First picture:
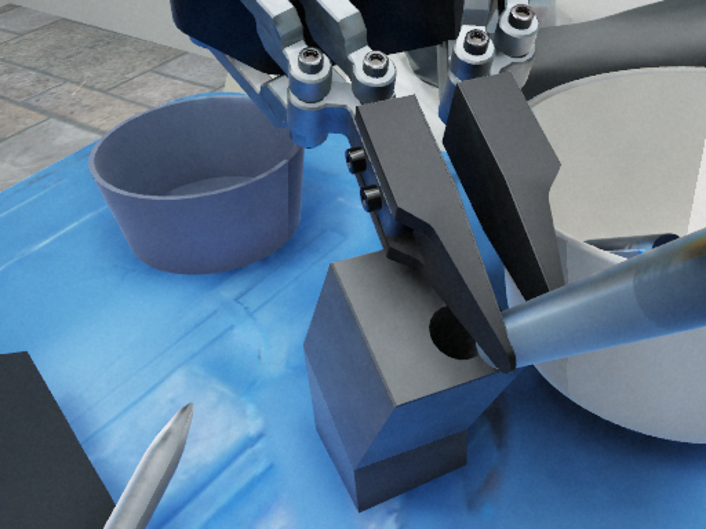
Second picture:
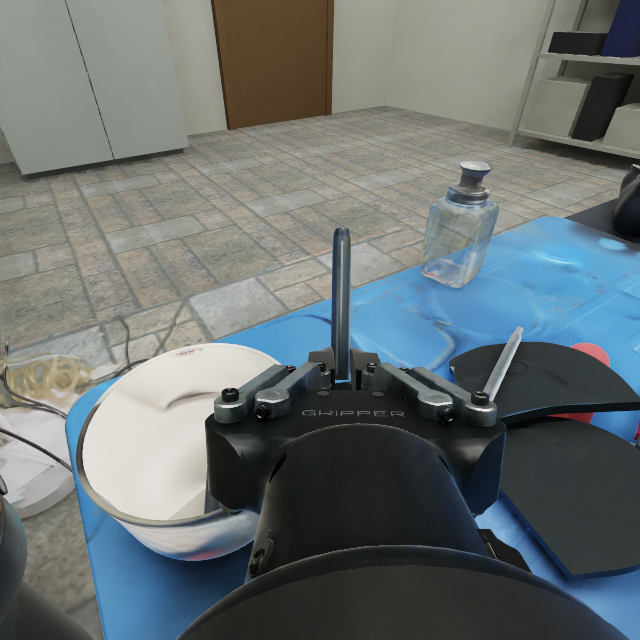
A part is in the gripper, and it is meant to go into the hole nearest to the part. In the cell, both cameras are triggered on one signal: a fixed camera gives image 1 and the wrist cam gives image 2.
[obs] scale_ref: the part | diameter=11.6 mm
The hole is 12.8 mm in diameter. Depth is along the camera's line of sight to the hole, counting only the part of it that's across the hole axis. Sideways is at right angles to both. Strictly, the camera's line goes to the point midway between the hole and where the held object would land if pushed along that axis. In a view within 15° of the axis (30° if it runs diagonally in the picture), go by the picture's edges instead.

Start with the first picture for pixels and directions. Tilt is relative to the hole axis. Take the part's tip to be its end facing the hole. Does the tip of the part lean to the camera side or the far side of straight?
It leans to the far side, by 17°.
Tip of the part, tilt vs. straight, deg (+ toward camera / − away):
-17°
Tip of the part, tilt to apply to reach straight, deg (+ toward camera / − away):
17°
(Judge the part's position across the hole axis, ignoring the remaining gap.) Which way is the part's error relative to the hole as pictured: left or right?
Right
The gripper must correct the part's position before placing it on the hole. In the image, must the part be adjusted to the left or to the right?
To the left
